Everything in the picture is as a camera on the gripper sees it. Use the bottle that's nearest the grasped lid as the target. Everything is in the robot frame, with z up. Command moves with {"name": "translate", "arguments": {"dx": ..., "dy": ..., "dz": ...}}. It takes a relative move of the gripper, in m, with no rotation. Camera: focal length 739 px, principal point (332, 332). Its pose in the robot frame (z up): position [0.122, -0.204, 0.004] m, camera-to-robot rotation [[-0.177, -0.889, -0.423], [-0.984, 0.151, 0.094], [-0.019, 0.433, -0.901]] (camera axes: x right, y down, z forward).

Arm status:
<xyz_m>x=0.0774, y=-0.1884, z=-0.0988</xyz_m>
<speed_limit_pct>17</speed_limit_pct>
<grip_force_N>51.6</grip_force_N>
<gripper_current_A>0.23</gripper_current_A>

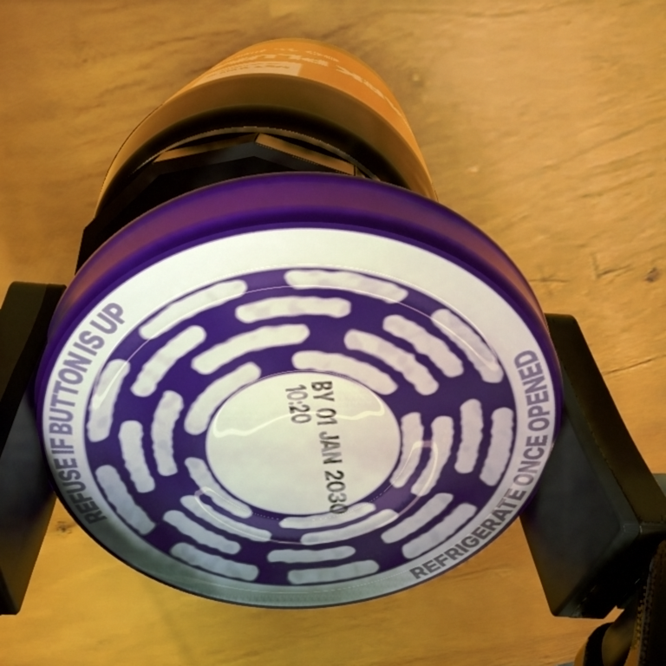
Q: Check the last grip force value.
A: 51.6 N
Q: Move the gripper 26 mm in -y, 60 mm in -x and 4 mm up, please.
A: {"name": "translate", "arguments": {"dx": -0.0600, "dy": -0.0260, "dz": 0.0040}}
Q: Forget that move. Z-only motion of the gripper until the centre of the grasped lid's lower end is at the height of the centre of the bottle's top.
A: {"name": "translate", "arguments": {"dx": 0.0000, "dy": 0.0000, "dz": -0.0236}}
